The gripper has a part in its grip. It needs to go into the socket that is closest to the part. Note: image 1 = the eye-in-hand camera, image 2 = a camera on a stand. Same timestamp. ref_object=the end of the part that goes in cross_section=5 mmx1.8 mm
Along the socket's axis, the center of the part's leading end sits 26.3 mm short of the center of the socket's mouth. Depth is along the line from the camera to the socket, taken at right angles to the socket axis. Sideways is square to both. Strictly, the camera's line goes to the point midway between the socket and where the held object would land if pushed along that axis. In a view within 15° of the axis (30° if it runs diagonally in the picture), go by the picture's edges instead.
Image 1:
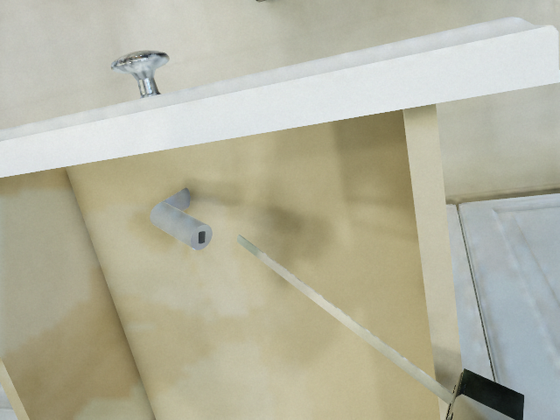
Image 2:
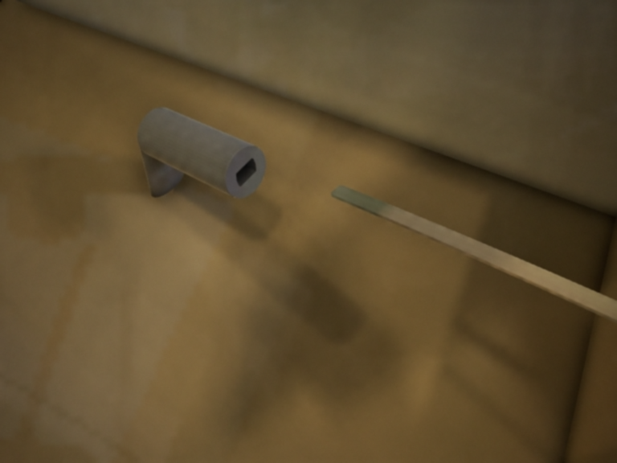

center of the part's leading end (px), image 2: (335,190)
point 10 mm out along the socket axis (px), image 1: (212,243)
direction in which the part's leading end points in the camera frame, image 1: [-0.66, -0.41, 0.63]
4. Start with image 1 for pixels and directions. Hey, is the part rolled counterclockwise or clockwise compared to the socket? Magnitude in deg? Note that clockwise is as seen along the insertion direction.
5.3° clockwise
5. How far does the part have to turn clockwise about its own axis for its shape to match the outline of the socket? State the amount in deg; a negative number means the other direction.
-5.3
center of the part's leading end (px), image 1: (238,237)
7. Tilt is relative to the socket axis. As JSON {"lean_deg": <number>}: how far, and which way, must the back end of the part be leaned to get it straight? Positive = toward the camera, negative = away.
{"lean_deg": -2.1}
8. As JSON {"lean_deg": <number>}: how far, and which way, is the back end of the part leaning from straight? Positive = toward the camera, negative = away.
{"lean_deg": 2.1}
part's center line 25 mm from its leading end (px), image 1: (266,259)
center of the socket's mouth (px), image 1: (201,237)
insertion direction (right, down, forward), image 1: [-0.74, -0.32, 0.59]
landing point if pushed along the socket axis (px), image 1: (207,221)
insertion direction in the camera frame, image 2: [-0.74, -0.36, 0.57]
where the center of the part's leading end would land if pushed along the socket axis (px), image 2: (270,161)
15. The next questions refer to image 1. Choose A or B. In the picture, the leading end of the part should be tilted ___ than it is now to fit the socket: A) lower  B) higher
A
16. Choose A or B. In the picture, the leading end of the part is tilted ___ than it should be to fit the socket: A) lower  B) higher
B
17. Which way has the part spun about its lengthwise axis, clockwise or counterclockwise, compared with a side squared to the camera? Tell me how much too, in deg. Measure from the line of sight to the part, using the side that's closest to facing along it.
Hard to tell from this view: somewhere between 13.0° counterclockwise and 53.0° counterclockwise. I'd look again from closer, or from another side.
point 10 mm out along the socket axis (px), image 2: (270,183)
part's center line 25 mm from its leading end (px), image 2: (401,220)
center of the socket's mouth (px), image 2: (246,172)
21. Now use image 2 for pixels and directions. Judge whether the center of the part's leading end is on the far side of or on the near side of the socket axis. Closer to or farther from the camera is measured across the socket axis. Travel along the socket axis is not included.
far side
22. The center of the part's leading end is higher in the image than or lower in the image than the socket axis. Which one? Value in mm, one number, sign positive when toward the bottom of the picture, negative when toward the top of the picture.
-5.8
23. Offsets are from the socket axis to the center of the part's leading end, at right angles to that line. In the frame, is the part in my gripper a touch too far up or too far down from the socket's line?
up
